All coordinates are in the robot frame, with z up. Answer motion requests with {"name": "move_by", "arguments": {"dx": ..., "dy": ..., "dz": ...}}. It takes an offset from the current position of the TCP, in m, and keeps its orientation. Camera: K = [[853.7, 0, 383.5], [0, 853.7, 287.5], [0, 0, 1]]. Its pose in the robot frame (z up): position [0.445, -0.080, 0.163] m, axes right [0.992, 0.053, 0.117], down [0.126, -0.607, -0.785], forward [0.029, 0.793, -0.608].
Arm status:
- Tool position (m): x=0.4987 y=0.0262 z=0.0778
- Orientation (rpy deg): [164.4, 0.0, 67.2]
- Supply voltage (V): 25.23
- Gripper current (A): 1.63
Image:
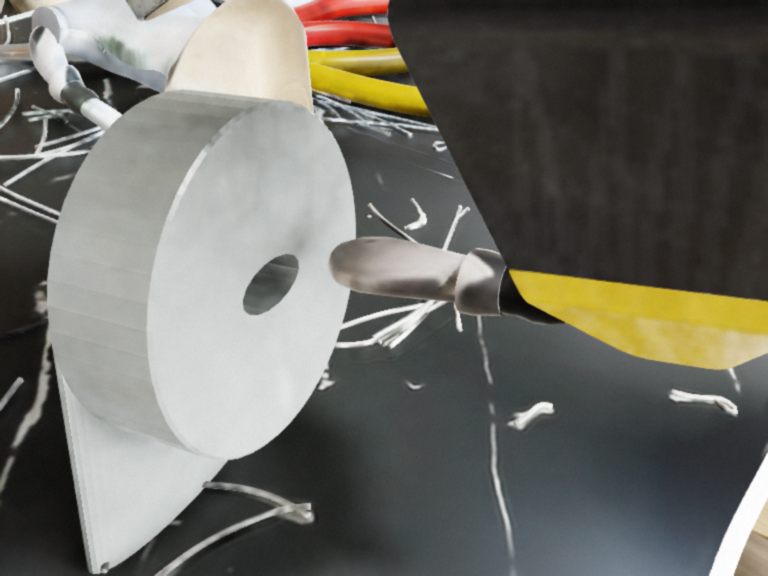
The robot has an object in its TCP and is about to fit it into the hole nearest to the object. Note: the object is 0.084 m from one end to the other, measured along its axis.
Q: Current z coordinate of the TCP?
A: 0.0778
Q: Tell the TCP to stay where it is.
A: {"name": "move_by", "arguments": {"dx": 0.0000, "dy": 0.0000, "dz": 0.0000}}
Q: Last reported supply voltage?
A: 25.23 V
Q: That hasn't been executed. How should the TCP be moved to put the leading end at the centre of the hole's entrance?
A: {"name": "move_by", "arguments": {"dx": -0.0105, "dy": -0.0059, "dz": -0.0036}}
